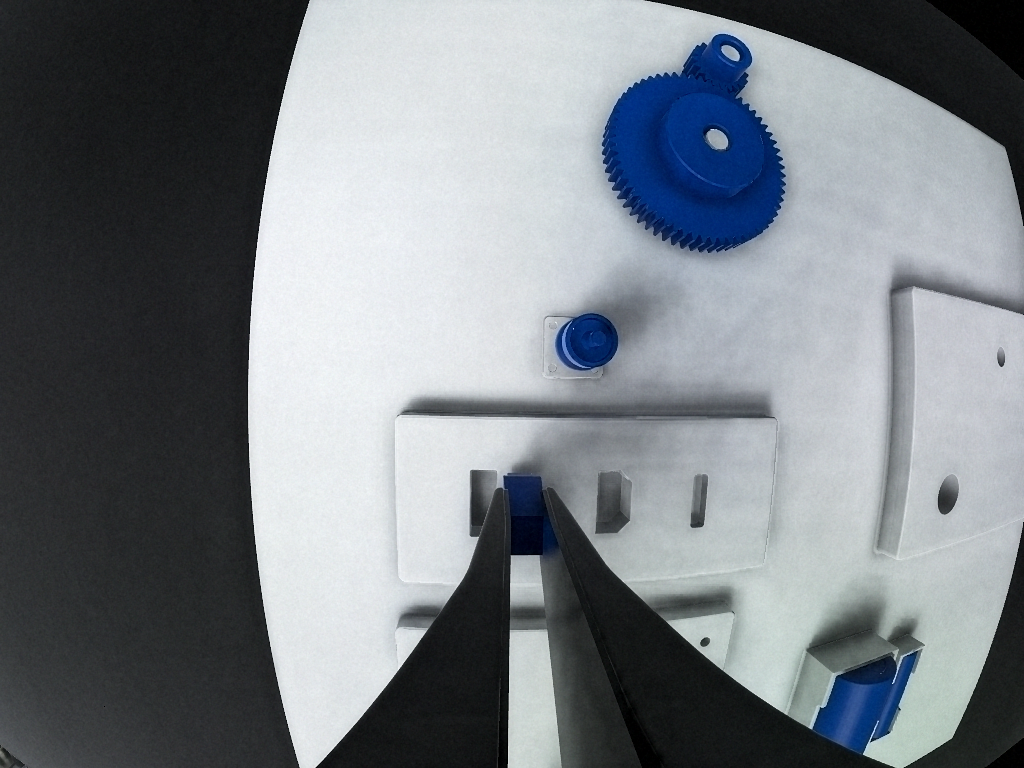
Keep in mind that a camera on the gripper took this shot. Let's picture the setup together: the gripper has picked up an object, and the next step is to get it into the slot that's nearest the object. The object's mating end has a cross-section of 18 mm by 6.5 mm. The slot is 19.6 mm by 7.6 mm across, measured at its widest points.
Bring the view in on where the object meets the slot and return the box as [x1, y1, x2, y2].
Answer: [440, 410, 610, 580]
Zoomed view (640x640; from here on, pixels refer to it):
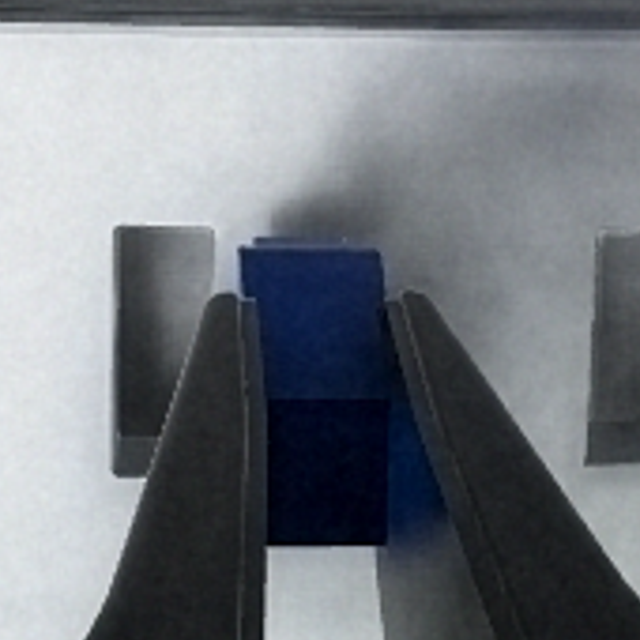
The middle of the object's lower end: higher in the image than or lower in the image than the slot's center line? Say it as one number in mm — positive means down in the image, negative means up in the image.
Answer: 0
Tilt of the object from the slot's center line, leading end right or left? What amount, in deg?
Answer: 0°
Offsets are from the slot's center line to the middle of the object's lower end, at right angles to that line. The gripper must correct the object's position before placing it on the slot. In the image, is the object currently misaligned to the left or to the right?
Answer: To the right
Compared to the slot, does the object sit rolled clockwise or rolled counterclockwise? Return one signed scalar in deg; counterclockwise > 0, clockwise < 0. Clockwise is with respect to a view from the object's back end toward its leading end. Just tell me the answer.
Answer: 0
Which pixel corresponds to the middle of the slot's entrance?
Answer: (163, 353)
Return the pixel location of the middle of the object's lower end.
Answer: (295, 355)
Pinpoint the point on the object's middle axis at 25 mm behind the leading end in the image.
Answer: (322, 468)
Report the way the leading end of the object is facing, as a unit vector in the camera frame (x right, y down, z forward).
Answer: [-0.05, -0.03, 1.00]
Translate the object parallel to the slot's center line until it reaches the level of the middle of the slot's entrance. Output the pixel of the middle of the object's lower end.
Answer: (293, 349)
